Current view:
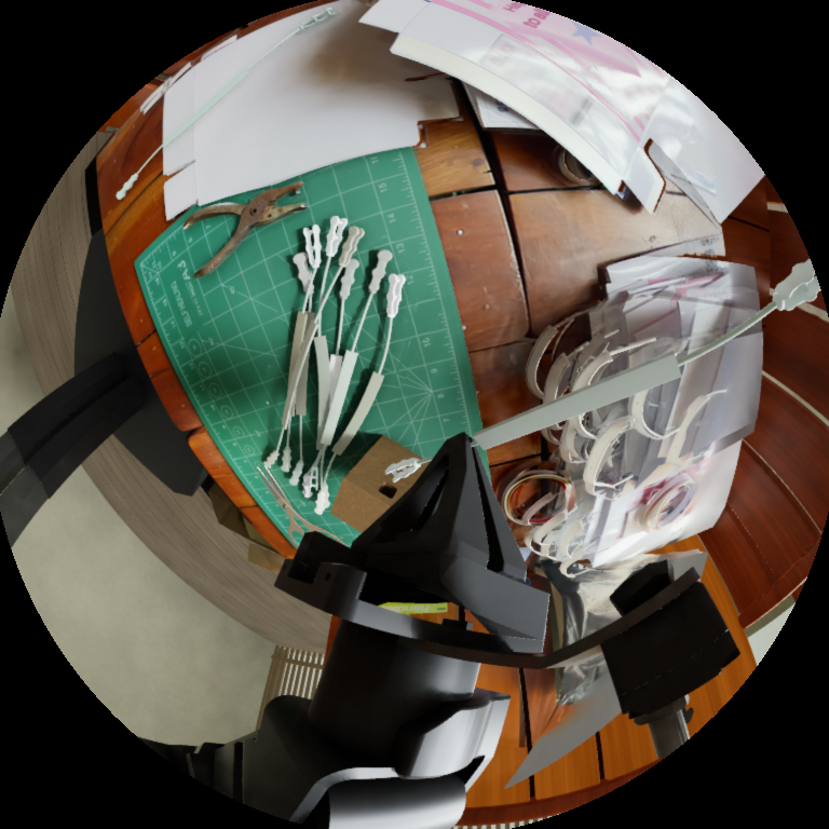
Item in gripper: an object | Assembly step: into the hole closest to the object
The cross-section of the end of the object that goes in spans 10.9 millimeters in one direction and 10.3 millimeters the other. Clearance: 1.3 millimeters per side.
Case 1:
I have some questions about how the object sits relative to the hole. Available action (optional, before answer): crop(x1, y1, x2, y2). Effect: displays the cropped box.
crop(320, 410, 440, 530)
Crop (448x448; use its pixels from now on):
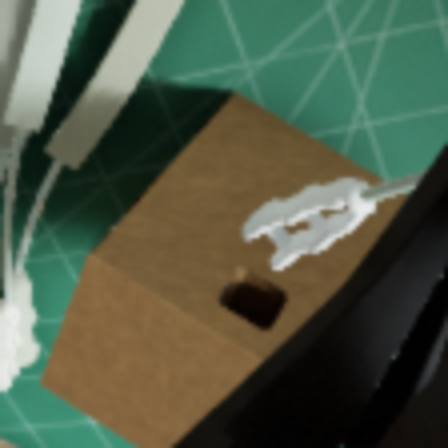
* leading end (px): [266, 238]
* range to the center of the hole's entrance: 22.9 cm
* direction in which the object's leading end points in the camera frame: [-0.56, 0.35, 0.75]
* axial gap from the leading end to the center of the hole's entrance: 23.9 mm
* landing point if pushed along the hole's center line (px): [224, 316]
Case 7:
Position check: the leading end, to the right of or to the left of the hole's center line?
left
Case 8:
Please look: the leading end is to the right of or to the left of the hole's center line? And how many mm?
left, 3.5 mm
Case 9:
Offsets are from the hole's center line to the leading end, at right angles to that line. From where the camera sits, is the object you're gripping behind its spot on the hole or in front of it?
In front
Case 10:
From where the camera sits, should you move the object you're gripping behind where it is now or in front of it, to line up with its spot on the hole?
Behind
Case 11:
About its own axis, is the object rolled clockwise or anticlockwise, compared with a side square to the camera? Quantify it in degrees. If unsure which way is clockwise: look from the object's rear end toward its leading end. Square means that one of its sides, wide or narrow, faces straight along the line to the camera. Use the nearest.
anticlockwise, 24 deg
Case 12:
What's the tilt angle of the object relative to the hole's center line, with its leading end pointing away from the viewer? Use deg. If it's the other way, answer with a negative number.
+23
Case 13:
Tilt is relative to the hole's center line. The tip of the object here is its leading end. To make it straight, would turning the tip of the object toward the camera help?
Yes
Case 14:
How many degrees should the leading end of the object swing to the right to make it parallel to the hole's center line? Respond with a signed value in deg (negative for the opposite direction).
+21
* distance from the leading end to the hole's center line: 9.3 mm
